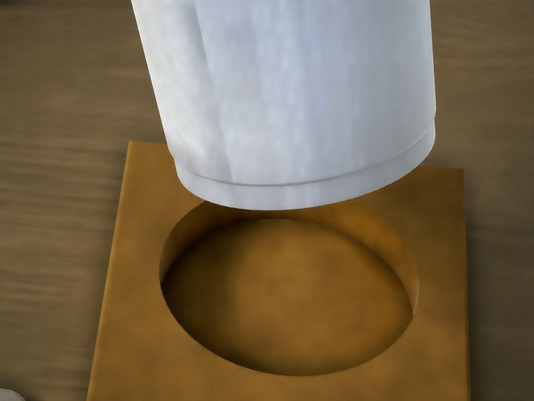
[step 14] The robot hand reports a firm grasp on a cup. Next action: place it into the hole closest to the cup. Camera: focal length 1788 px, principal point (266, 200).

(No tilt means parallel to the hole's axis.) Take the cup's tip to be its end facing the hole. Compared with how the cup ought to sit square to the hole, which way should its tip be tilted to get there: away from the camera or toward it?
Away from the camera
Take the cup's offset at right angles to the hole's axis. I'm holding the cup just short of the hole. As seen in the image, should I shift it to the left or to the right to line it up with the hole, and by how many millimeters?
To the left, 0.9 mm
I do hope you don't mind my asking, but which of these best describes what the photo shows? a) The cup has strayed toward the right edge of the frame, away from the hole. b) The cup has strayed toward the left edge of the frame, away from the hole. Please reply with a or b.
a
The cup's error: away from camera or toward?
Away from the camera.
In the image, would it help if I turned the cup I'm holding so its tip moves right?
No
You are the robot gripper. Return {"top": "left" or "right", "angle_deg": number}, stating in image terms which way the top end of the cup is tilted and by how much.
{"top": "left", "angle_deg": 14}
